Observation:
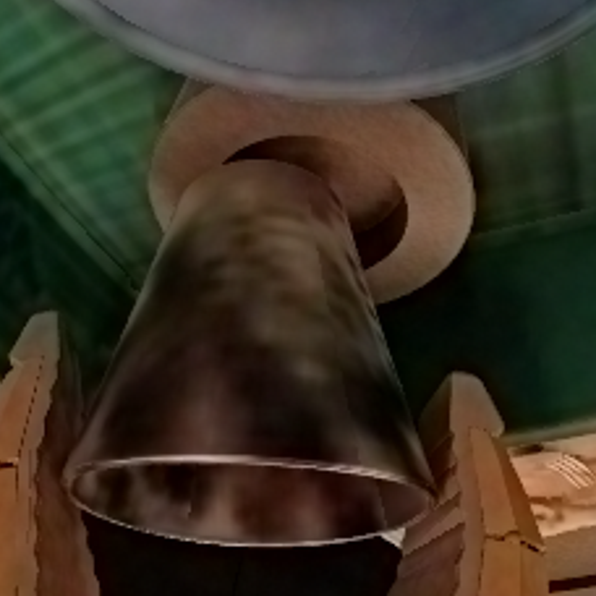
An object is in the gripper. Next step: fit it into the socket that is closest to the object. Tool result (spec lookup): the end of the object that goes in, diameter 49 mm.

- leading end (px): (260, 218)
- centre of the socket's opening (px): (307, 215)
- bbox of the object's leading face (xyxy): [178, 156, 343, 269]
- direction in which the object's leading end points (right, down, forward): [0.01, -0.72, 0.69]
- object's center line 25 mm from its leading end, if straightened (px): (243, 294)
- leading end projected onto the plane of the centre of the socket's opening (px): (263, 207)
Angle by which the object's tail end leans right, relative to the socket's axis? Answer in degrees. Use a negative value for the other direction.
7
